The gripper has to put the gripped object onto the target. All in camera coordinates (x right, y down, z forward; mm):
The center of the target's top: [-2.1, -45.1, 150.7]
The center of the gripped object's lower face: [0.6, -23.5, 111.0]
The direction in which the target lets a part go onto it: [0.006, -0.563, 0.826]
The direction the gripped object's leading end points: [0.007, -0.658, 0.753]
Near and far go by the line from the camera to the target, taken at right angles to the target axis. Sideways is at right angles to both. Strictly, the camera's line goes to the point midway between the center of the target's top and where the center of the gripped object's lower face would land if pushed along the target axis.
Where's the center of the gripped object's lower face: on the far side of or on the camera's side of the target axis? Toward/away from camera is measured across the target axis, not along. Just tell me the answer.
camera's side
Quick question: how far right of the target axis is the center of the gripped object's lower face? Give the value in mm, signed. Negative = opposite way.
2.9
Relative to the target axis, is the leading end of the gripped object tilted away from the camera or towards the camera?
towards
